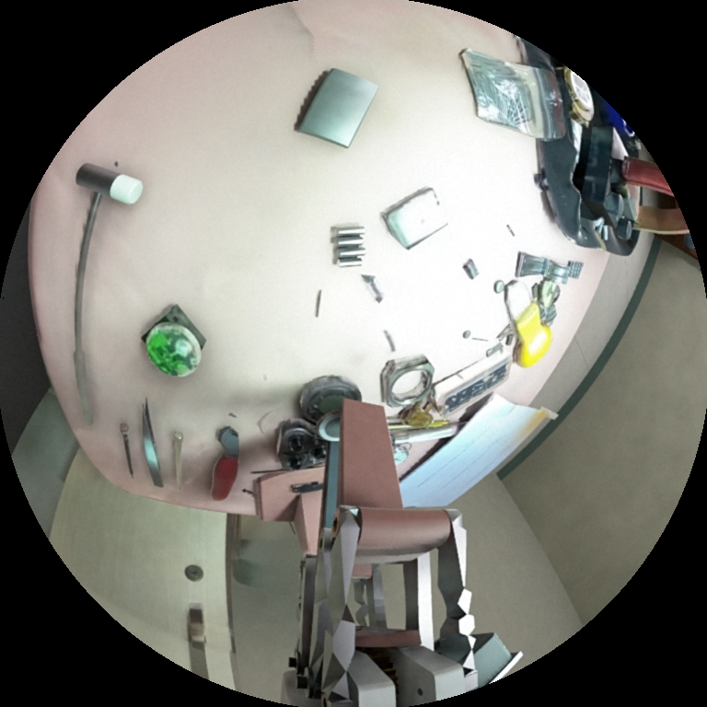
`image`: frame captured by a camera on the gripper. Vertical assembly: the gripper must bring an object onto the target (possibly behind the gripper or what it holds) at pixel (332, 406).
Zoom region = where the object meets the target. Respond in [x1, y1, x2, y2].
[270, 340, 380, 450]
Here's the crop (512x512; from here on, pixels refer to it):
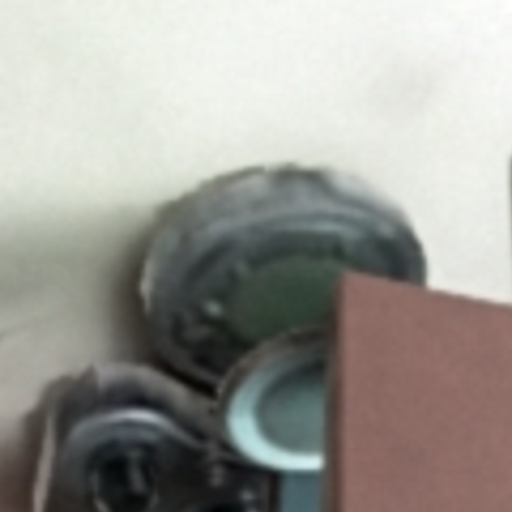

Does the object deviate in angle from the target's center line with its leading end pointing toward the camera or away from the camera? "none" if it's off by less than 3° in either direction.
none

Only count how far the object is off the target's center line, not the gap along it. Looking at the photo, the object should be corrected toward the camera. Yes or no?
Yes

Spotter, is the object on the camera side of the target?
No
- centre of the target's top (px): (293, 307)
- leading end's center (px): (320, 390)
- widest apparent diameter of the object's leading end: 210 px
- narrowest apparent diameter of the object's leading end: 133 px
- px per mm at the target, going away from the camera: 5.8
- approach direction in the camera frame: [-0.27, -0.56, 0.78]
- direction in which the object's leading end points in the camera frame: [-0.24, -0.55, 0.80]
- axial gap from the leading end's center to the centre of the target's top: 9.4 mm
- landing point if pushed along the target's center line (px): (302, 330)
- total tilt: 2°
